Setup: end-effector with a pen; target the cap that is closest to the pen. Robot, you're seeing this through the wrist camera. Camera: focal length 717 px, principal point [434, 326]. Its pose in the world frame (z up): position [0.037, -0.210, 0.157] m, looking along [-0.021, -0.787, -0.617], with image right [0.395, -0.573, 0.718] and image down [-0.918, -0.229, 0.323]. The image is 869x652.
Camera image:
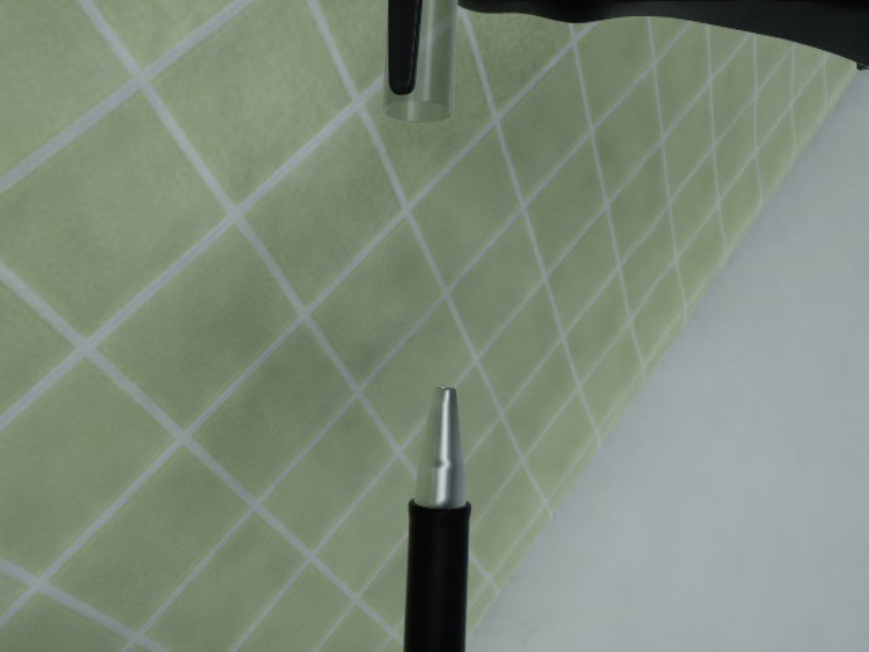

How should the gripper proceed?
Shift the pen 0.005 m left and 0.002 m away from the camera. Then push it straight in.

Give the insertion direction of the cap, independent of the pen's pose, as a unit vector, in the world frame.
[0.94, 0.19, -0.30]

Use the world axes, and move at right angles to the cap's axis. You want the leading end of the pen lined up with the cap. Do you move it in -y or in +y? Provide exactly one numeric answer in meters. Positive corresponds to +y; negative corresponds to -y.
0.002

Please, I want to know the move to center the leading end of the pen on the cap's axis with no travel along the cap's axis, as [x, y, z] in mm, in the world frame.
[-2.0, 1.5, -5.2]

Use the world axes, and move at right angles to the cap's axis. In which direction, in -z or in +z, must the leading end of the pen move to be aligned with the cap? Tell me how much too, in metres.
-z, 0.005 m

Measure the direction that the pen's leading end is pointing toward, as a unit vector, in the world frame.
[0.93, 0.19, -0.31]
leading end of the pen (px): [444, 387]
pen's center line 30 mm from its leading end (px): [435, 612]
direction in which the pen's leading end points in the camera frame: [0.04, -1.00, 0.02]
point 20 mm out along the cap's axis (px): [410, 256]
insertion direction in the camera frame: [0.05, -1.00, 0.02]
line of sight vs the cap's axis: 73 degrees
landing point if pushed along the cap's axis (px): [457, 109]
